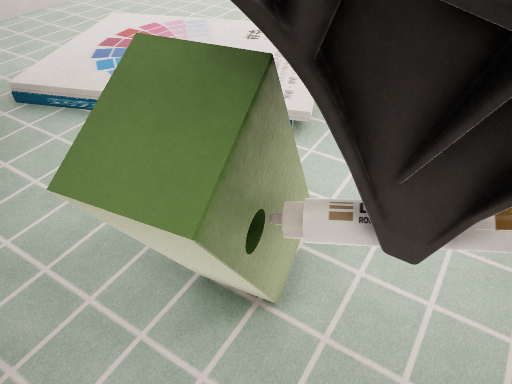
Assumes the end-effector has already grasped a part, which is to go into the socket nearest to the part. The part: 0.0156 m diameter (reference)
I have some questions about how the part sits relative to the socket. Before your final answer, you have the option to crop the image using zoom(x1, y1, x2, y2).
zoom(190, 100, 400, 310)
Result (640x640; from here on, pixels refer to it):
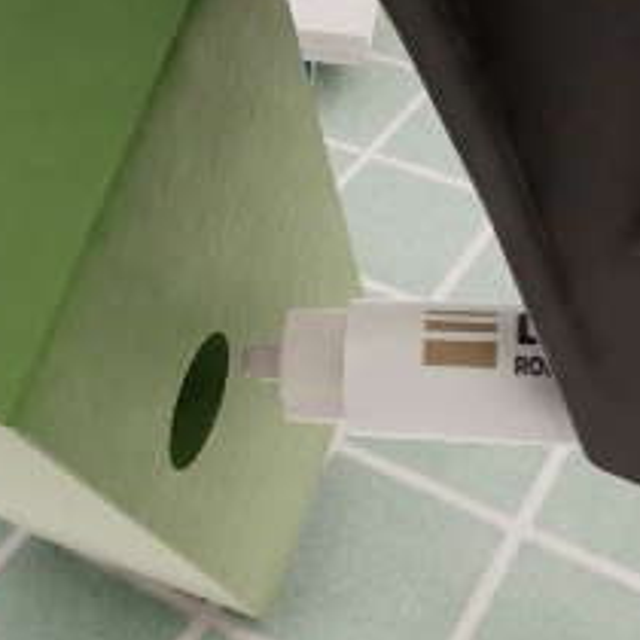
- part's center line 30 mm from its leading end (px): [505, 371]
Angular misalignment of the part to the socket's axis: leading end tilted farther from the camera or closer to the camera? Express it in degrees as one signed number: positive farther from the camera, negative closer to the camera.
-2
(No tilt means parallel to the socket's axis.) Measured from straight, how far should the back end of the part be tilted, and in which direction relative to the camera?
2°, toward the camera
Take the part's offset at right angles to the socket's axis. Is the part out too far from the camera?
Yes
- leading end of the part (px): [240, 361]
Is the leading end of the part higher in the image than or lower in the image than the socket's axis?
higher
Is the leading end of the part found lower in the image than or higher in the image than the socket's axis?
higher
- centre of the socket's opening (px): [200, 401]
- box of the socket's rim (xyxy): [169, 331, 229, 470]
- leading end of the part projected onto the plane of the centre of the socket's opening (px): [219, 355]
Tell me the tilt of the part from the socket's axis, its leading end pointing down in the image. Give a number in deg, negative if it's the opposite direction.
14
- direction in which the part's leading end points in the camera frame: [-0.97, -0.02, 0.26]
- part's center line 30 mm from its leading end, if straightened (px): [494, 438]
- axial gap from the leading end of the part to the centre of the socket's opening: 2.7 mm
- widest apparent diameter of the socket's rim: 145 px
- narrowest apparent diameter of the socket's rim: 43 px
